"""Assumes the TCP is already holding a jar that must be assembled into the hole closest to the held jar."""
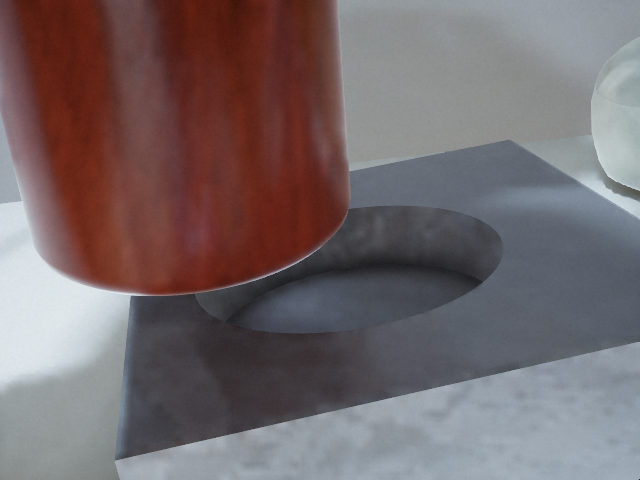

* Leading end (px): [196, 224]
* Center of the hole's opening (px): [346, 259]
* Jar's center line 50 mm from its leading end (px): [162, 5]
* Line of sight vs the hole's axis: 68°
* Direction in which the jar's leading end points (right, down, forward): [0.07, 0.89, 0.45]
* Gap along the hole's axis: 14.8 mm
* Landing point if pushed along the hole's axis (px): [209, 282]
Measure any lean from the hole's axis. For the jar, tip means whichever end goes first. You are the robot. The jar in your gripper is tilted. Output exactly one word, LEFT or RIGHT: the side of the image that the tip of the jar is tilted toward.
LEFT
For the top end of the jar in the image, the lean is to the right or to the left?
right
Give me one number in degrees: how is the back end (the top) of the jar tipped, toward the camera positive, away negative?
+6°
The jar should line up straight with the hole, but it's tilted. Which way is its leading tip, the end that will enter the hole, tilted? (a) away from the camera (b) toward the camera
a
